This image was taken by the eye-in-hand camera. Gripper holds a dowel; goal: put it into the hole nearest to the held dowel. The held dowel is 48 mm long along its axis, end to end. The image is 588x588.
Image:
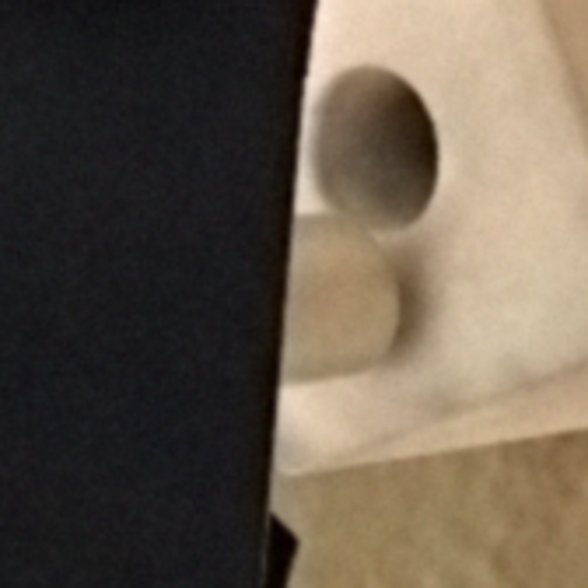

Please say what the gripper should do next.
Move the dowel 7.8 mm toward the top of the picture and 2.0 mm toward the viewer. Then push it straight in.
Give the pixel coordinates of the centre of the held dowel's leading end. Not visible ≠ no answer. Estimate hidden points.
[340, 293]
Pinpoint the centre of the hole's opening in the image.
[368, 150]
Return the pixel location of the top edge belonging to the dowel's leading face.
[328, 210]
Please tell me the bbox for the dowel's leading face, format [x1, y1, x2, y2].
[280, 211, 403, 376]
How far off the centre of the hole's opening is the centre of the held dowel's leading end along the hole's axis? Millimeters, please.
1.6 mm
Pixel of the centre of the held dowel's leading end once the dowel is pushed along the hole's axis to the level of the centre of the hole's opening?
[359, 291]
